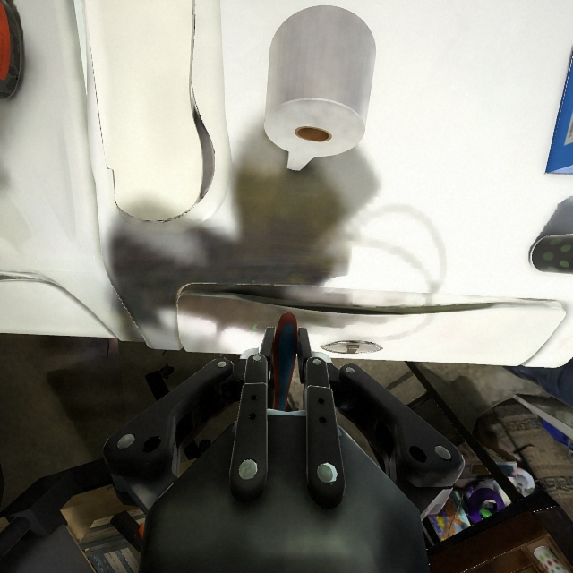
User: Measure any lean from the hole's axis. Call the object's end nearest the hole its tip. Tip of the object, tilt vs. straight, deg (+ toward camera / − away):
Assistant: -15°
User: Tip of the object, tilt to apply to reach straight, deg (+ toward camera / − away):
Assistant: 15°
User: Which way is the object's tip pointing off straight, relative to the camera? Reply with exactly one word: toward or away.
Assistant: away
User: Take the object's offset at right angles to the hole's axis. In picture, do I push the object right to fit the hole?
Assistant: Yes
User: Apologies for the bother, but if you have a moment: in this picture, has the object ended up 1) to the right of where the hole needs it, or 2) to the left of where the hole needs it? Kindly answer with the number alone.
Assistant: 2
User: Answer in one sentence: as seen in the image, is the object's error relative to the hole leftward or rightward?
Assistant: Its error is leftward.
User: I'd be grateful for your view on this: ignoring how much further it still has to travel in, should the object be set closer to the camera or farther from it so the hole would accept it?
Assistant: farther
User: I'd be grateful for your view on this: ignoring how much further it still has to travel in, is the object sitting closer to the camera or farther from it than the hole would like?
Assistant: closer
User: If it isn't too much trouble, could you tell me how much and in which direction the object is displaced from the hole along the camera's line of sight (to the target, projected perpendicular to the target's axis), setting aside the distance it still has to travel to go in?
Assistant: 11.6 mm toward the camera
